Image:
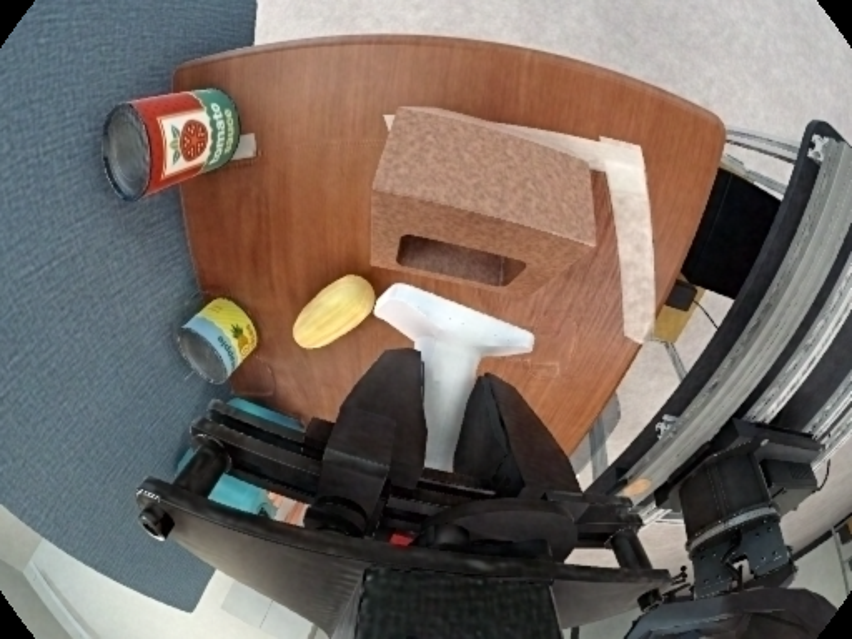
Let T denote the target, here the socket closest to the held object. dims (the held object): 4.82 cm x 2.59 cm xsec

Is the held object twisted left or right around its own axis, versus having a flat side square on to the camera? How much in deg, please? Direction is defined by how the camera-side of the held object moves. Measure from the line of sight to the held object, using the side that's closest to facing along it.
22° right

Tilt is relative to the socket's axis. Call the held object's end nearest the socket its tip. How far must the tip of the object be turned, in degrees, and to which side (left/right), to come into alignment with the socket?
5 degrees, left

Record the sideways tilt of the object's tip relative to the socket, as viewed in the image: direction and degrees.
Right, 5°

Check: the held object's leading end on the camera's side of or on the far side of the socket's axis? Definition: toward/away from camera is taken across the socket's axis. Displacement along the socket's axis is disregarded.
Camera's side

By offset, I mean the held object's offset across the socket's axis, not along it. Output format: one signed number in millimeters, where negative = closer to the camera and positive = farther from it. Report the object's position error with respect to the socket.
-29

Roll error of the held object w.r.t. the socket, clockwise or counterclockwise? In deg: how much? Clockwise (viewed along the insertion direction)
13° clockwise

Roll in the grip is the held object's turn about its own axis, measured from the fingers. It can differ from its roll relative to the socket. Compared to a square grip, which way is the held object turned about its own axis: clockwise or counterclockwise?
Clockwise
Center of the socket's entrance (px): (458,263)
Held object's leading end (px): (456,317)
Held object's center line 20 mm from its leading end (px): (440,378)
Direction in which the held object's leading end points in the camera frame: [0.25, -0.93, 0.27]
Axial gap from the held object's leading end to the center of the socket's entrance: 33 mm
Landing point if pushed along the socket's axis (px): (468,228)
